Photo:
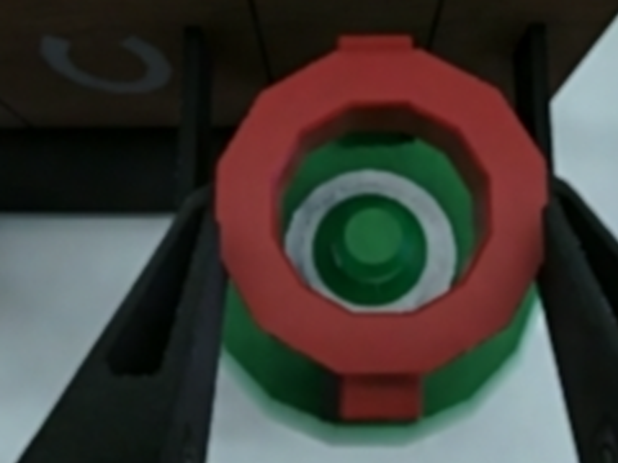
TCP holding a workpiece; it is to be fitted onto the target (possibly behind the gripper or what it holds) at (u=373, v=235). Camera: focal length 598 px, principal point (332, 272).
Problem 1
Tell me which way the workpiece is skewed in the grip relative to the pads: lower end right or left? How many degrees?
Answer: left, 1°
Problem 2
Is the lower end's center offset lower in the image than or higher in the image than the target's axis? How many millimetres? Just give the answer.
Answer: lower, 2.1 mm
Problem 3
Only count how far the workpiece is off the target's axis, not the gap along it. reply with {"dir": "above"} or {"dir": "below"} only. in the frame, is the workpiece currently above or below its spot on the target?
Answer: {"dir": "below"}
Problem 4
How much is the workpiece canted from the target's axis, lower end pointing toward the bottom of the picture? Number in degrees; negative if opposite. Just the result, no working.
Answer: -1
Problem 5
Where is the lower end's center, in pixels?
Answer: (376, 222)
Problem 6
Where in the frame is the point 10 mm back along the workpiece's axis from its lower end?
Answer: (379, 210)
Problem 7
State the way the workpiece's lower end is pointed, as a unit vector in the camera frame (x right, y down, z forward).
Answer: [0.02, 0.14, 0.99]
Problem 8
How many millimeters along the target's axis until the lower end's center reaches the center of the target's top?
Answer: Hard to tell when looking along the axis: probably 11 to 27 mm. A side view would help.
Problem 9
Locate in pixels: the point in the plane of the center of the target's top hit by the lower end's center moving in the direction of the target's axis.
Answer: (371, 244)
